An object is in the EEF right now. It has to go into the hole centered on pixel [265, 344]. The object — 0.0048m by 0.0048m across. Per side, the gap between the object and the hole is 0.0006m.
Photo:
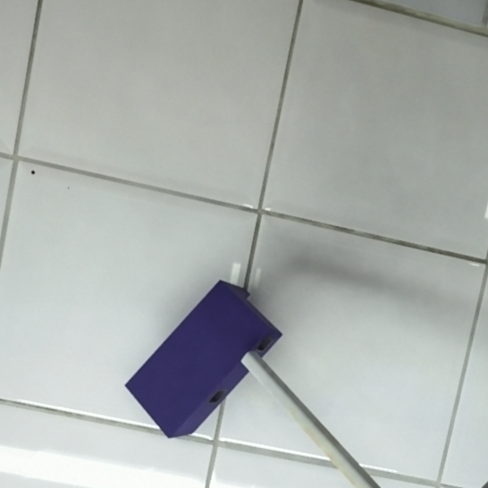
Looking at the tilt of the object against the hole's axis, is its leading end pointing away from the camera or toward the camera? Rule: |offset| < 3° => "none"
away
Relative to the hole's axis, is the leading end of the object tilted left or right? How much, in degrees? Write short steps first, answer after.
Leading end at (248, 356)
50 mm back along its center line: (354, 473)
If it were straight, that would be at (358, 469)
The difference has a component of 4.5 px left
At about 3.54 px/mm, that's 4.5 / 3.54 = 1.3 mm
Its back end leans asin(1.3 / 50) = 1° that way, so its leading end points right
So: right, 1°
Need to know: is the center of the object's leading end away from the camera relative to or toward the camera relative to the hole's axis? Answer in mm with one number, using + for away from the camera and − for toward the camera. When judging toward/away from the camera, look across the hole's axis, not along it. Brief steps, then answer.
Leading end at (248, 356), hole at (265, 344)
Gap along the axis ≈ 2.7 mm
Pushed straight in, it lands at (243, 351)
Its miss has a component of 9.6 px toward the camera
Scale that way ≈ 1.09 px/mm
Offset = 9.6 / 1.09 = 8.8 mm
So: -8.8
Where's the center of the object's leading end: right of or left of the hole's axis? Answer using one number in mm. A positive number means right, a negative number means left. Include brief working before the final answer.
Leading end at (248, 356), hole at (265, 344)
Gap along the axis ≈ 2.7 mm
Pushed straight in, it lands at (243, 351)
Its miss has a component of 20.2 px left
Scale that way ≈ 2.93 px/mm
Offset = 20.2 / 2.93 = 6.9 mm
So: -6.9
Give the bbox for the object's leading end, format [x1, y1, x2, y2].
[240, 351, 257, 362]
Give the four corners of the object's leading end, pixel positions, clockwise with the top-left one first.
(248, 351), (257, 351), (249, 362), (240, 362)
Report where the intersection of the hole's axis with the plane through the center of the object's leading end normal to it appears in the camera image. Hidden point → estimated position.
(269, 349)
